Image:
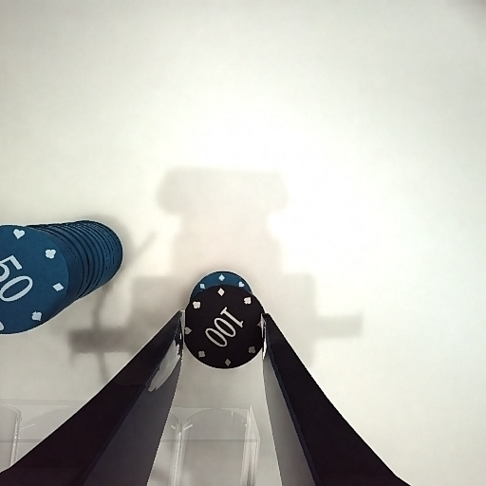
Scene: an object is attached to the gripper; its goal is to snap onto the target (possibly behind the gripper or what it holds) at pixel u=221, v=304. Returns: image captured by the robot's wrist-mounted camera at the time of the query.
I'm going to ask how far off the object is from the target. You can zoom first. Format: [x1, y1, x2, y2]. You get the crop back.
[170, 250, 310, 390]
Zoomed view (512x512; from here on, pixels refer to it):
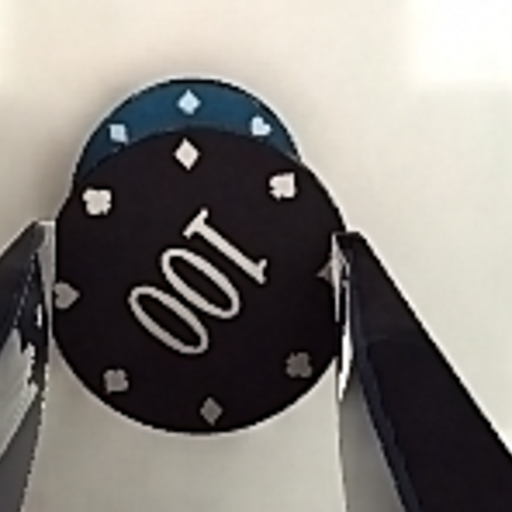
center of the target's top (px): (189, 200)
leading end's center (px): (200, 274)
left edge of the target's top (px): (68, 204)
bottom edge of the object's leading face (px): (201, 421)
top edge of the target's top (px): (189, 82)
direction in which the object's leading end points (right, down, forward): [0.00, -0.06, 1.00]

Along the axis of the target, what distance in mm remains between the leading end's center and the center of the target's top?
Can't tell exactly when looking along the axis: probably 22 to 37 mm. A side view would settle it.
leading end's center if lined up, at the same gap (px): (199, 266)
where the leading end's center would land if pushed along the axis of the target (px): (190, 206)

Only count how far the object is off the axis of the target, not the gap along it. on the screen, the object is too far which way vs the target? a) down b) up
a

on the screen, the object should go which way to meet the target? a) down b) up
b

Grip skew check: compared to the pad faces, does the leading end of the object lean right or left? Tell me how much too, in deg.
Unclear from this view: probably between 15° left and 20° right. A closer look or another angle would help.

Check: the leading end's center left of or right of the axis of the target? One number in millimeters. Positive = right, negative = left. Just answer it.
0.2

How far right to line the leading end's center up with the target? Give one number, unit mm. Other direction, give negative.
-0.2

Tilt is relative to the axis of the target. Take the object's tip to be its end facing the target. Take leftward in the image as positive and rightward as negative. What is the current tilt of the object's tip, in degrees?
-7°
